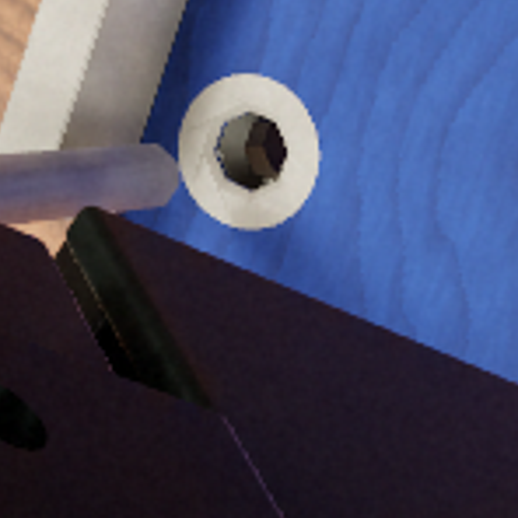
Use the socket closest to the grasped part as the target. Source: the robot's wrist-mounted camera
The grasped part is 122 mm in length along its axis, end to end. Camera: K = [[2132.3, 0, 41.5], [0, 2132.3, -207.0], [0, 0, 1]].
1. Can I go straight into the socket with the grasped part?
No. Shift the grasped part 1 mm toward the top of the picture and 6 mm toward the viewer. Then push it straight in.
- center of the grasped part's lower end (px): (168, 174)
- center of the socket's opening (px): (247, 151)
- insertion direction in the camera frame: [0.49, 0.10, 0.87]
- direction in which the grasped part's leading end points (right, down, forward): [0.47, 0.12, 0.87]
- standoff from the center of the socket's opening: 10 mm
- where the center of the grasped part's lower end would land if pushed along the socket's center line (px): (203, 169)
